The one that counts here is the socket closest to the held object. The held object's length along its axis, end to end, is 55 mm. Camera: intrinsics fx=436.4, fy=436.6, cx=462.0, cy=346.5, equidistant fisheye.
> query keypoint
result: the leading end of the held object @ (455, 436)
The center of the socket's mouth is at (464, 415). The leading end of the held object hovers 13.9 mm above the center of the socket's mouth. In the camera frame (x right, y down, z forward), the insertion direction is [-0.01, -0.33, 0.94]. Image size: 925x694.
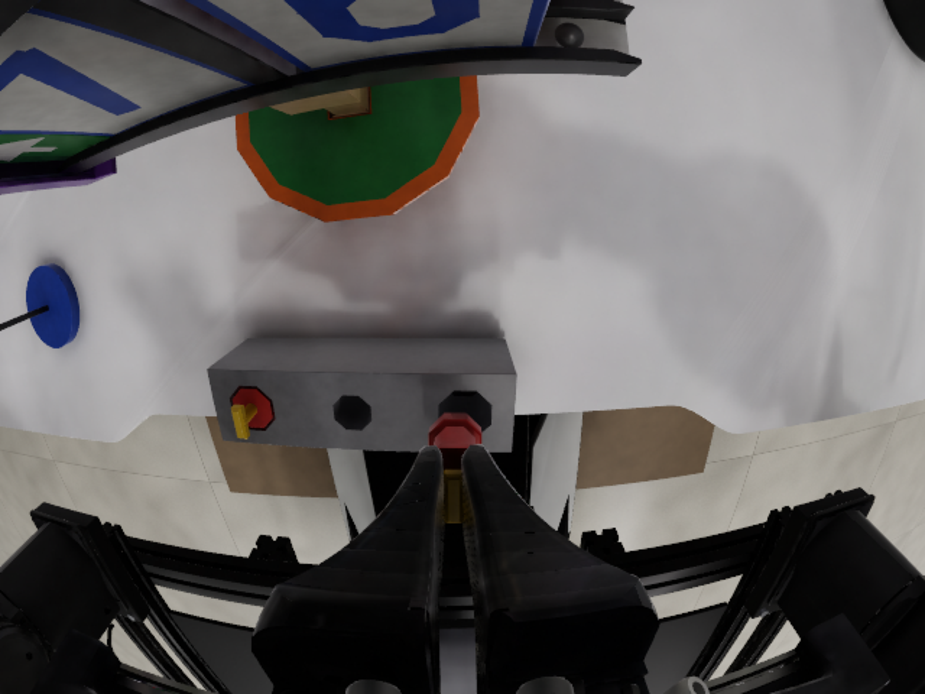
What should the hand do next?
Tilt the held object's rear end 13° to the far side, pivoting on its leading end. Shift the held object 4 mm right and 2 mm to the near side. Then push it straight in.

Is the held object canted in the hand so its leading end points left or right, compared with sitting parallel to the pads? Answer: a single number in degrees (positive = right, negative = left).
1

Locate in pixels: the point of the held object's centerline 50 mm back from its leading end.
(453, 493)

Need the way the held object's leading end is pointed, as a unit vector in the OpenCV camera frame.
[-0.01, -0.11, 0.99]

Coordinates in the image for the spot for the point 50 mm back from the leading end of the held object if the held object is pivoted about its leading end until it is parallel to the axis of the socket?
(454, 527)

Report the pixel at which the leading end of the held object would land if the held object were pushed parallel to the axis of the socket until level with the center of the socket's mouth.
(455, 419)
